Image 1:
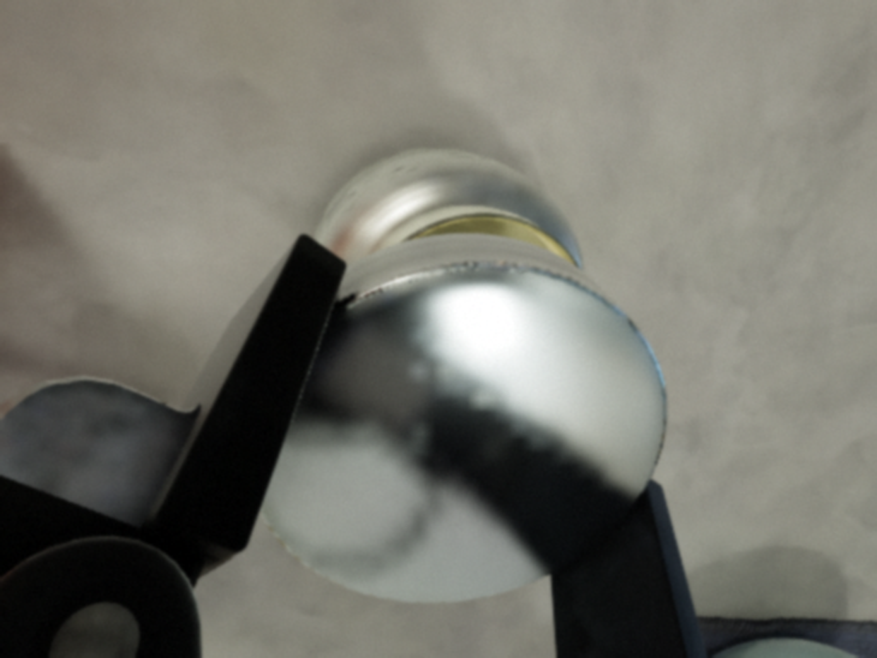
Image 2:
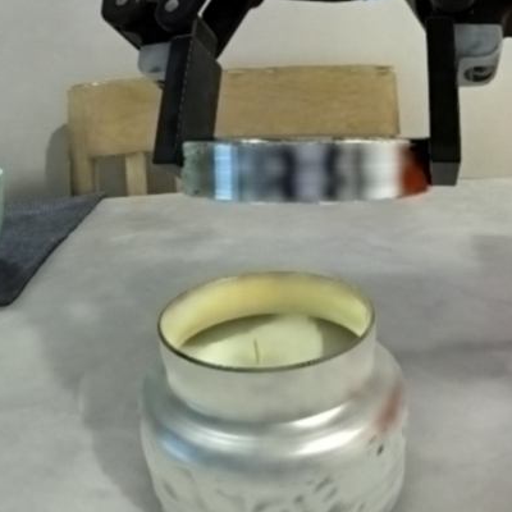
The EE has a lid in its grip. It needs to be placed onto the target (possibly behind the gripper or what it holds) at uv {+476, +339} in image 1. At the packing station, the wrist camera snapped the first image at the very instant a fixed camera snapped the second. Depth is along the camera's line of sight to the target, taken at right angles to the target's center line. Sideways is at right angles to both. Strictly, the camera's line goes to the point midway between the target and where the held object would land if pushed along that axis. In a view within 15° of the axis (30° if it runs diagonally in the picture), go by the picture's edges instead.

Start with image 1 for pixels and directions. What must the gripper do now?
Swing the lid's tail end 4.9° right and 2.3° toward the camera, pivoting on its leading end. Move the lid 11.1 mm right and 6.7 mm away from the camera. Then push it straight on.
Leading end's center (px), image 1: (453, 414)
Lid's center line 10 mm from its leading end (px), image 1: (464, 452)
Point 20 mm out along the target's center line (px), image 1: (502, 378)
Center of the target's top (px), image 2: (265, 311)
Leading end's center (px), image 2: (306, 186)
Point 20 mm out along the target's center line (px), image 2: (261, 241)
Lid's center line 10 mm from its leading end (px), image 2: (305, 147)
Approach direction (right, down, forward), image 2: [0.04, 0.95, 0.30]
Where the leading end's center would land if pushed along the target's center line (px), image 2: (310, 303)
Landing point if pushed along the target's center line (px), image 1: (422, 339)

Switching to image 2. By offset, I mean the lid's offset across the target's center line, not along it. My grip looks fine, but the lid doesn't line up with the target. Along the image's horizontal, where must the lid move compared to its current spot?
To the left of it.

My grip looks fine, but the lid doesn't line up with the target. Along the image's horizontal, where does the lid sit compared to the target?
To the right of it.

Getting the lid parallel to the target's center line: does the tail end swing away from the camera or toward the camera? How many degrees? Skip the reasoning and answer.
Toward, 5.2°

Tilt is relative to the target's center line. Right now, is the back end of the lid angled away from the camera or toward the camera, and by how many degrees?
Away from the camera, 5.2 degrees
